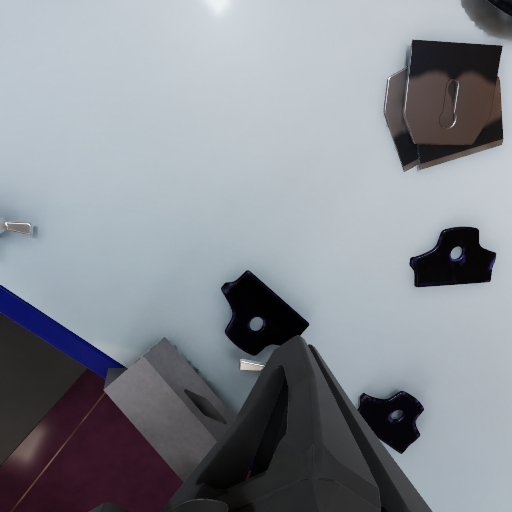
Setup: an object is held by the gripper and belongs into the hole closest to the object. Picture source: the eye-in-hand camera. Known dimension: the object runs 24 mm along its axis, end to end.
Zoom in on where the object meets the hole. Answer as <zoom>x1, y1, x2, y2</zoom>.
<zoom>150, 310, 290, 450</zoom>
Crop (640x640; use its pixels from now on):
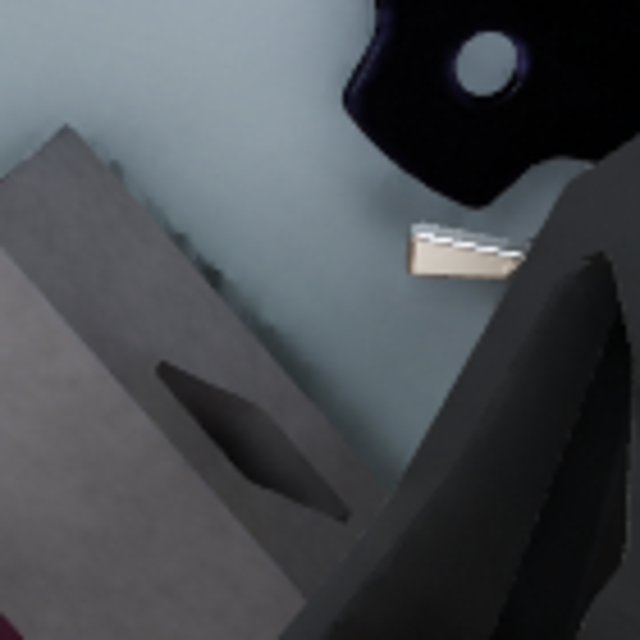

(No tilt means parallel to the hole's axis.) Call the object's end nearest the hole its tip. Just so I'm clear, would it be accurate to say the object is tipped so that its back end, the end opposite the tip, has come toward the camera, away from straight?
Yes

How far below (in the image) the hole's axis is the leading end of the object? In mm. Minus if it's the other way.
3.9

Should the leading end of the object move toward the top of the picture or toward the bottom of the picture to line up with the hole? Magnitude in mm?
up, 3.9 mm

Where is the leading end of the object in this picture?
(483, 329)

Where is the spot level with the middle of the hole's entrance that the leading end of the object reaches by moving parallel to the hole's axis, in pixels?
(276, 479)

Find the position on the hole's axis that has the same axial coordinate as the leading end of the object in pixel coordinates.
(460, 292)

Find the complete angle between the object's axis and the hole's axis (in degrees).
5°

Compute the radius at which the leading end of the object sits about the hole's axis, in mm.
3.9 mm
